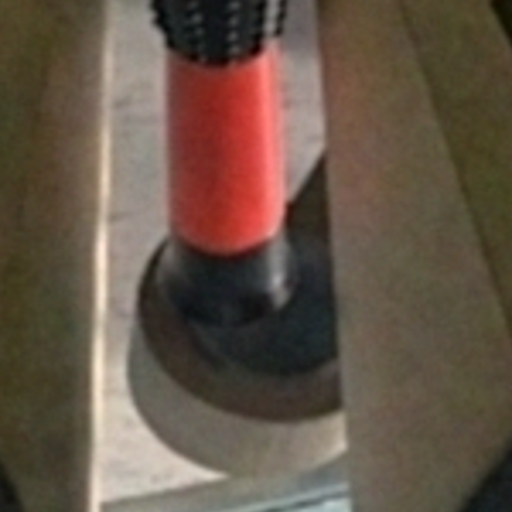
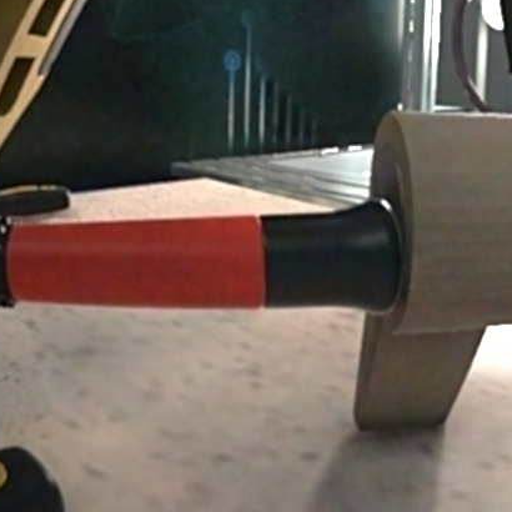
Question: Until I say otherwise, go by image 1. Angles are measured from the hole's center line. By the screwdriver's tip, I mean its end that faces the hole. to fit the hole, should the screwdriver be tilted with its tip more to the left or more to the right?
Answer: left
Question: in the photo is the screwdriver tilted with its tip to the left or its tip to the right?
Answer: right
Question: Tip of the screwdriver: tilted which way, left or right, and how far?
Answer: 6.7° to the right
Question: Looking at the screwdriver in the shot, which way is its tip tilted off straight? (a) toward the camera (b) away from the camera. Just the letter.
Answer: b
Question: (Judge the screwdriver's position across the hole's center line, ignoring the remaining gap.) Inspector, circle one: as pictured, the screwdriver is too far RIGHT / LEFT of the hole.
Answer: Left
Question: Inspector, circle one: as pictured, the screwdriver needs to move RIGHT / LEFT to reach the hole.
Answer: Right
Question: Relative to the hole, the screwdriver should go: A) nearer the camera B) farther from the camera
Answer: A
